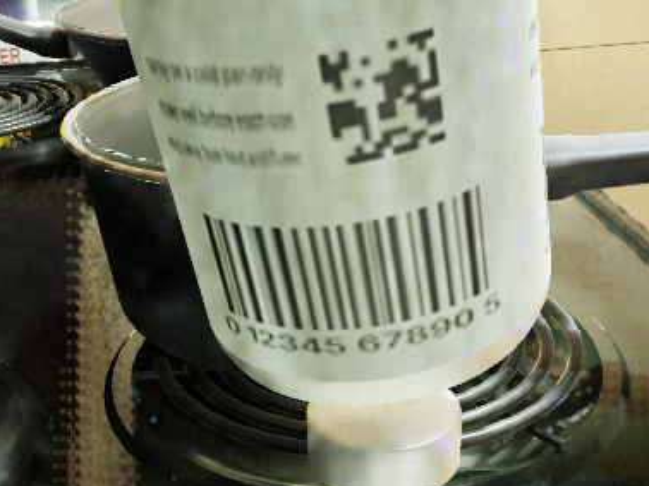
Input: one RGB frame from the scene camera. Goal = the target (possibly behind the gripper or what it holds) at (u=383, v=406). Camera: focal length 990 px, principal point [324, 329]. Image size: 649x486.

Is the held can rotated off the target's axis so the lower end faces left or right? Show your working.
Lower end at [380, 307]
30 mm back along its center line: [351, 131]
If it were straight, that would be at [380, 121]
The difference has a component of 28.9 px left
At about 7.04 px/mm, that's 28.9 / 7.04 = 4.1 mm
Its upper end leans asin(4.1 / 30) = 8° that way, so its lower end points right
So: right
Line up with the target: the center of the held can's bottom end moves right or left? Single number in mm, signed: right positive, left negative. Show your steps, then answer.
Lower end at [380, 307], target at [383, 406]
Gap along the axis ≈ 19.0 mm
Pushed straight on, it lands at [381, 407]
Its miss has a component of 2.6 px left
Scale that way ≈ 5.99 px/mm
Offset = 2.6 / 5.99 = 0.4 mm
So: +0.4
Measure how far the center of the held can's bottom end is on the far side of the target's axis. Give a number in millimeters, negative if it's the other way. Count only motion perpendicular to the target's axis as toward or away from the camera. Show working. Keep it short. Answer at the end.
Lower end at [380, 307], target at [383, 406]
Gap along the axis ≈ 19.0 mm
Pushed straight on, it lands at [381, 407]
Its miss has a component of 1.2 px to the near side
Scale that way ≈ 3.31 px/mm
Offset = 1.2 / 3.31 = 0.4 mm
So: -0.4
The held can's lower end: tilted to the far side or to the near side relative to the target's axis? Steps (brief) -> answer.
If it were straight, the held can would be seen about 62° from end-on
It's seen about 57° from end-on
Its upper end leans 62 - 57 = 5° to the near side, so its lower end points to the far side
So: far side
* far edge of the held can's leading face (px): [378, 229]
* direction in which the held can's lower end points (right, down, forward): [0.17, 0.81, 0.56]
